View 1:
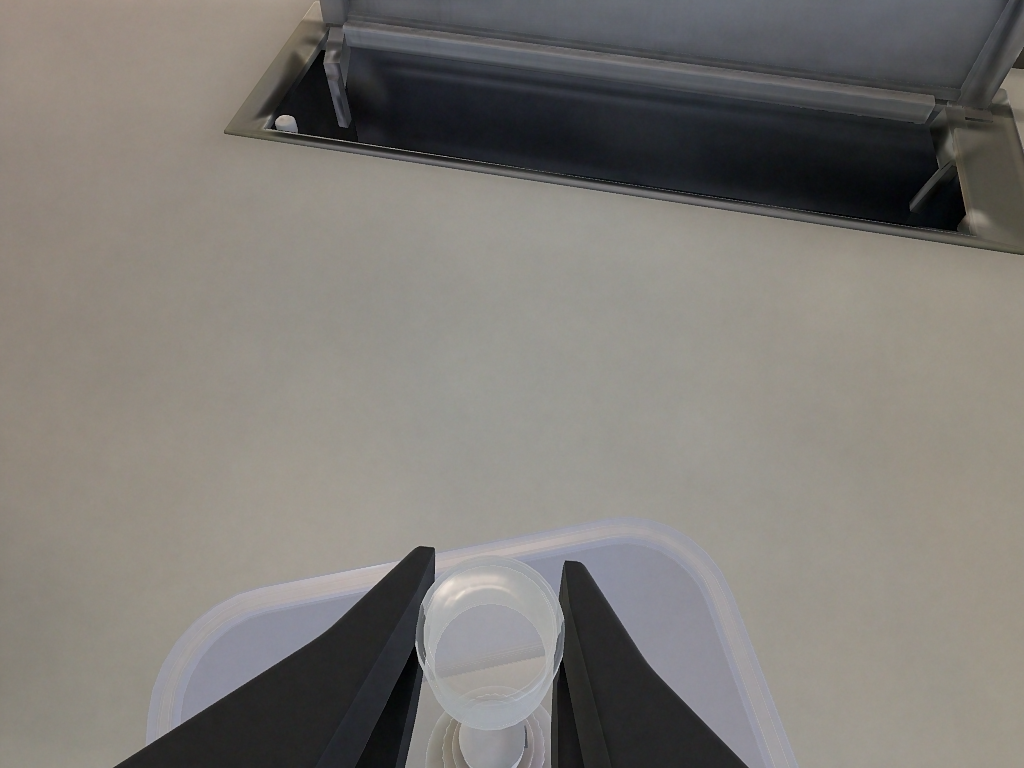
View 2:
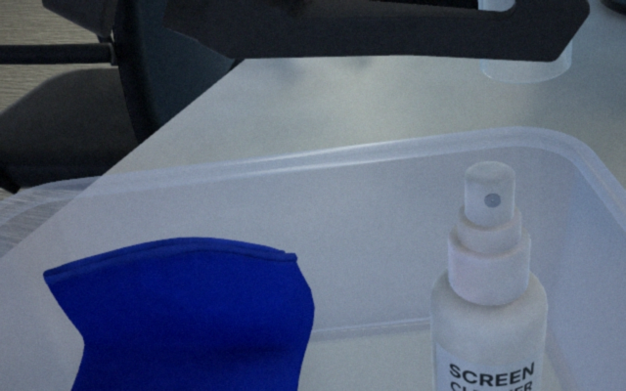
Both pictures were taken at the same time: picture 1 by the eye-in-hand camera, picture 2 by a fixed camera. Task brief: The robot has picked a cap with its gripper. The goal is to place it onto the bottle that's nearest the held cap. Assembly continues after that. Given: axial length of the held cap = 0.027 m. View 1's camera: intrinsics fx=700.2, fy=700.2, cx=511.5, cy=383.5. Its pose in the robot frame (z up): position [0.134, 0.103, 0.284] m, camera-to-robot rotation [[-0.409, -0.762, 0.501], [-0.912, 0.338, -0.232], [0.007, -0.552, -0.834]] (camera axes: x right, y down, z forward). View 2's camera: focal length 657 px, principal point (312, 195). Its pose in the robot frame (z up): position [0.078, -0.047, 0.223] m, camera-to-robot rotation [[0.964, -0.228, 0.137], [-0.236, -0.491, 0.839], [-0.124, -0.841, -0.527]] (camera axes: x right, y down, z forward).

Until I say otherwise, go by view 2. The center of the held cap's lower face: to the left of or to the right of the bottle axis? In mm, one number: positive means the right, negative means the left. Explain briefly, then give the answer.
Lower end at (524, 66), bottle at (490, 171)
Gap along the axis ≈ 30.6 mm
Pushed straight on, it lands at (519, 171)
Its miss has a component of 29.7 px to the right
Scale that way ≈ 3.78 px/mm
Offset = 29.7 / 3.78 = 7.9 mm
Final answer: +7.9

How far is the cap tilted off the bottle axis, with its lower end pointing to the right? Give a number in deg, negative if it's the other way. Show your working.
Lower end at (524, 66)
10 mm back along its center line: (525, 27)
If it were straight, that would be at (526, 27)
The difference has a component of 1.6 px to the left
At about 4.35 px/mm, that's 1.6 / 4.35 = 0.4 mm
Its top leans asin(0.4 / 10) = 2° that way, so its lower end points to the right
Final answer: +2

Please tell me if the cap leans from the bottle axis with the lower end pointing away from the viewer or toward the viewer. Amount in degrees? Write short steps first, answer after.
If it were straight, the cap would be seen about 68° from end-on
It's seen about 67° from end-on
Its top leans 68 - 67 = 1° toward the viewer, so its lower end points away from the viewer
Final answer: away, 1 deg
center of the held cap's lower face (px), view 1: (490, 661)
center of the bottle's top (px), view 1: (492, 735)
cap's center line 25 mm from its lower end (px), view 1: (490, 629)
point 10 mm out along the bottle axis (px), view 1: (491, 728)
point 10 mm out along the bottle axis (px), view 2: (490, 139)
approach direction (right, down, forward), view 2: [0.12, 0.84, 0.53]
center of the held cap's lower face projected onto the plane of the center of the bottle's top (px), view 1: (493, 693)

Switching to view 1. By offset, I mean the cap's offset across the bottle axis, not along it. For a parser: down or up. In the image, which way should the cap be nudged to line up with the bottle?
down

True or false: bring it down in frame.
True
